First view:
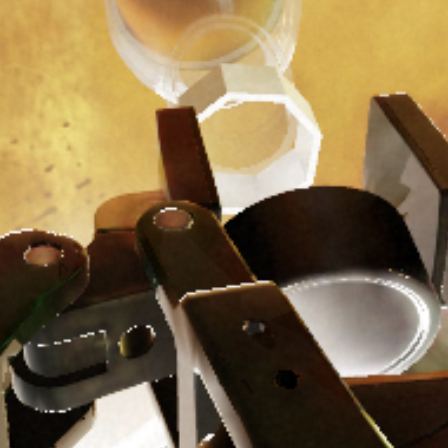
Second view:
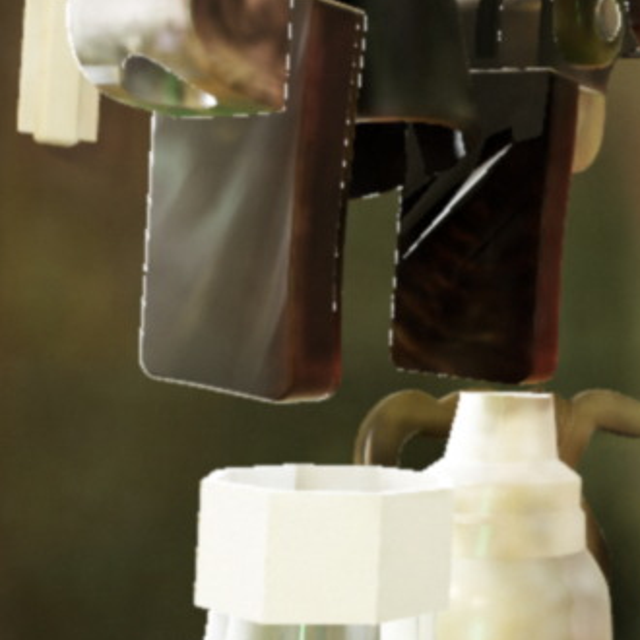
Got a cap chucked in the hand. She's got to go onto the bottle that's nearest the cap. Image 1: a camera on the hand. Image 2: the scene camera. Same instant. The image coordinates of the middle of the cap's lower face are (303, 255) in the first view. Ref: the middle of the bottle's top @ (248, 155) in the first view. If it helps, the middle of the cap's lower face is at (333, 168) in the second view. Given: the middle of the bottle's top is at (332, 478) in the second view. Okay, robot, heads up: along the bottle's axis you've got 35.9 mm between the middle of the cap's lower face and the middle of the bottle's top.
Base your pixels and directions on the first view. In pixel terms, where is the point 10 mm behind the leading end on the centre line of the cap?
(317, 304)
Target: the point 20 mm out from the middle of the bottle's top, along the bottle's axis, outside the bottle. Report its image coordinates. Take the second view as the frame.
(341, 308)
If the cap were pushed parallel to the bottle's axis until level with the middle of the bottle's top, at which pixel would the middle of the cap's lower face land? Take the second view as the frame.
(317, 482)
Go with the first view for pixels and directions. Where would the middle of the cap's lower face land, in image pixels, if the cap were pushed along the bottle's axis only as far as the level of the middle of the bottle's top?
(270, 148)
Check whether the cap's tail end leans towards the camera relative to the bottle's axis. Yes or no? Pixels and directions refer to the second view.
No
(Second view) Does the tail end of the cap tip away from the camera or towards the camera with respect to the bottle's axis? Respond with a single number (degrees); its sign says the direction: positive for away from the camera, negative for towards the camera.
+7.4
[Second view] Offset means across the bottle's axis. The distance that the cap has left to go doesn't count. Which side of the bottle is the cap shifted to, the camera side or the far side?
The camera side, 4 mm.
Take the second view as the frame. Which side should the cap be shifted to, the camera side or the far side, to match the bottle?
The far side, 4 mm.
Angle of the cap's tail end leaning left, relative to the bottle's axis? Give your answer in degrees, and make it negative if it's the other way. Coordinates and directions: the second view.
+12.8
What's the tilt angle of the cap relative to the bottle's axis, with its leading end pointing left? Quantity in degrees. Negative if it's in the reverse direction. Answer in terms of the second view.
-12.8
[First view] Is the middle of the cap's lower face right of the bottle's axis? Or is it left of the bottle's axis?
Right
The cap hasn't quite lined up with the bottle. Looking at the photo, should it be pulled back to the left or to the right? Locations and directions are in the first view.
It should be pulled back to the left.
